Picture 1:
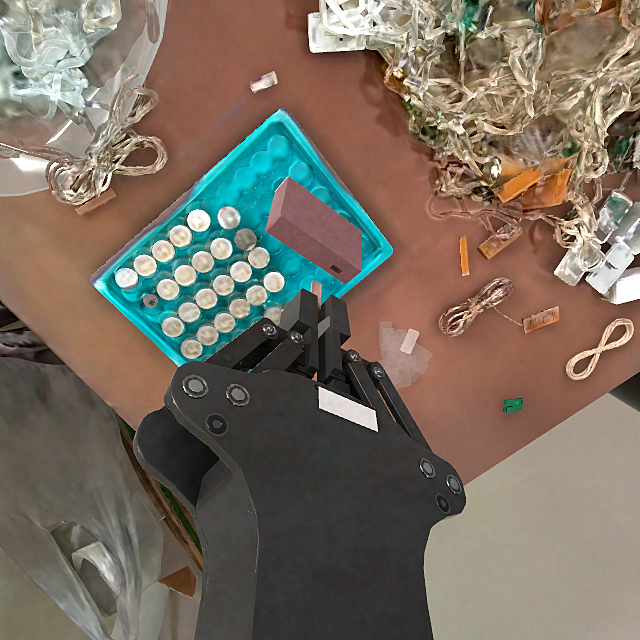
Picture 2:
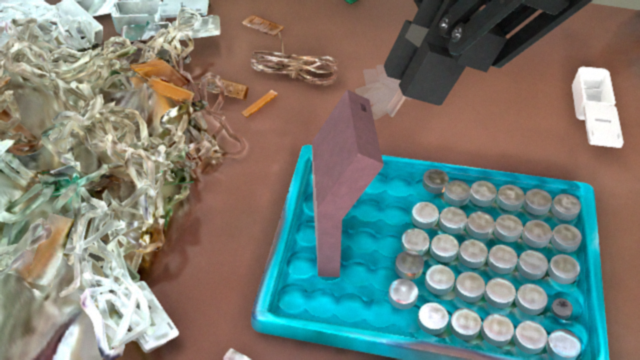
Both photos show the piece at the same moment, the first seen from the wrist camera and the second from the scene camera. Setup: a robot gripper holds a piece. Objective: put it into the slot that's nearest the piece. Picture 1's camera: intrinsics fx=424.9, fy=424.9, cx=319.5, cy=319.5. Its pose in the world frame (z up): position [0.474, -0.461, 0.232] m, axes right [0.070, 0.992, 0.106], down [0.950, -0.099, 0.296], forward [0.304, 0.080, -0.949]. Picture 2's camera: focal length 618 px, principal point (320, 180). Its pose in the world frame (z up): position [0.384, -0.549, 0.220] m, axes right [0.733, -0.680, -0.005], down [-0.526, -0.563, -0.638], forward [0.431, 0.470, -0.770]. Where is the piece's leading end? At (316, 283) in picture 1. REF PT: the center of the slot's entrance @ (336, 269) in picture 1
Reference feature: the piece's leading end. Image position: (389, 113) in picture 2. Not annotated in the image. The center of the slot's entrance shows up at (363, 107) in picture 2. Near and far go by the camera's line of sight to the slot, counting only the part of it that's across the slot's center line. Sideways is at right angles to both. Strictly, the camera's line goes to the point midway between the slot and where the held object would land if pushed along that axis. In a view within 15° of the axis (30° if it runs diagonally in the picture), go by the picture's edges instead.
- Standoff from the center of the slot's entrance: 3.8 mm

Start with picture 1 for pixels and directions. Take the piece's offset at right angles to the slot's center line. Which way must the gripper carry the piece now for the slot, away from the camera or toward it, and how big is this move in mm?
Toward the camera, 4.8 mm.

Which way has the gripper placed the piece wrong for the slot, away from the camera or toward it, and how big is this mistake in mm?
Away from the camera, 4.8 mm.

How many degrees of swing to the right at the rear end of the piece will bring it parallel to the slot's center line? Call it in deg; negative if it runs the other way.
-2

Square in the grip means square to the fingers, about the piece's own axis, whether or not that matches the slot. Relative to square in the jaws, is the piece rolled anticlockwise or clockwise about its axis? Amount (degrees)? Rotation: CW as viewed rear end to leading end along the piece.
Can't tell exactly from this view: somewhere between 7 degrees clockwise and 23 degrees anticlockwise. I'd look again from closer, or from another side.

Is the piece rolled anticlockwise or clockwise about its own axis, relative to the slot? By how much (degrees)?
Can't tell exactly from this view: somewhere between 2 degrees anticlockwise and 32 degrees anticlockwise. I'd look again from closer, or from another side.

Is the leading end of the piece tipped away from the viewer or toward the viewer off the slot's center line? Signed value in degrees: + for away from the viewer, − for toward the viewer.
2

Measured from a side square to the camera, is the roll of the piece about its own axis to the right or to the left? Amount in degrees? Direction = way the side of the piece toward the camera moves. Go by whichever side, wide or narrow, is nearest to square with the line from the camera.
Unclear from this view: somewhere between 14 degrees right and 44 degrees right. I'd look again from closer, or from another side.
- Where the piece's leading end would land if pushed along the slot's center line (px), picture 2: (383, 121)
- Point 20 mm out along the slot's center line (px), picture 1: (333, 304)
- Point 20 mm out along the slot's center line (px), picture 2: (393, 64)
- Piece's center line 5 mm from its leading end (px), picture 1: (316, 291)
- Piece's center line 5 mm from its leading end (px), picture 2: (396, 102)
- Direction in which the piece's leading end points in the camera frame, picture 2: [-0.45, 0.71, 0.54]
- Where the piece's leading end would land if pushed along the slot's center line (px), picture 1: (317, 276)
